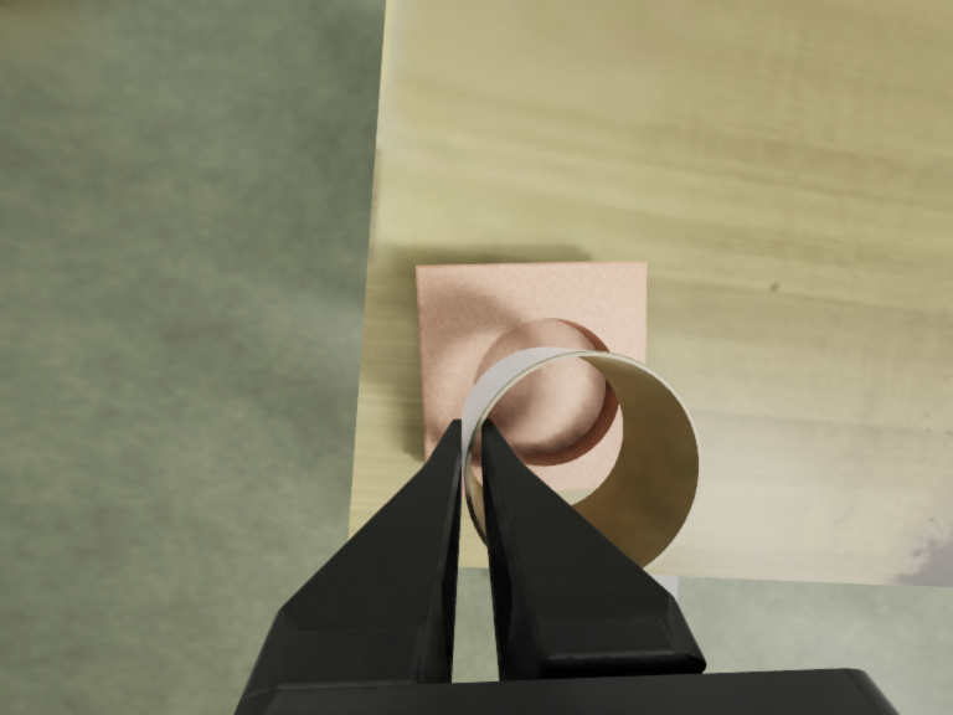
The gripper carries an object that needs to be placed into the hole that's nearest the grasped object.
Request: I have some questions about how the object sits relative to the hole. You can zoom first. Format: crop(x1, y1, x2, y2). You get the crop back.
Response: crop(330, 250, 680, 600)
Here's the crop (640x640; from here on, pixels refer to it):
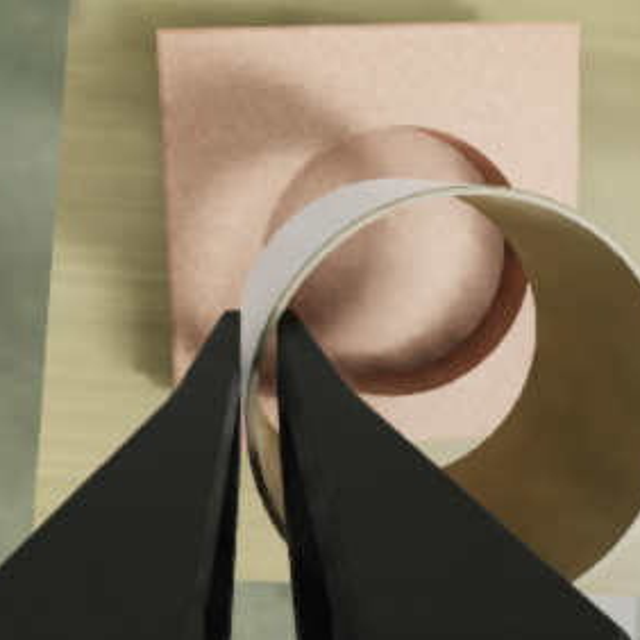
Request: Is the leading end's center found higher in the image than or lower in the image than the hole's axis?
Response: Lower
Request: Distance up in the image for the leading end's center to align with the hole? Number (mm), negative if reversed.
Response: 13
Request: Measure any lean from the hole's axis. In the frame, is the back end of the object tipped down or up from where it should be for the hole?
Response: up
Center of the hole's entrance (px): x=398, y=263
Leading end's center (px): x=392, y=333
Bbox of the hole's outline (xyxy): [261, 124, 531, 396]
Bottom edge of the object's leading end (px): x=390, y=484
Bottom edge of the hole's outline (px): x=395, y=396
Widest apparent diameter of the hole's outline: 275 px
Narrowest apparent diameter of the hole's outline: 264 px
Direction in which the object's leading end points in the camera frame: [-0.08, -0.06, 1.00]
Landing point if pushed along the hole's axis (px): x=370, y=308
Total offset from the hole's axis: 16 mm
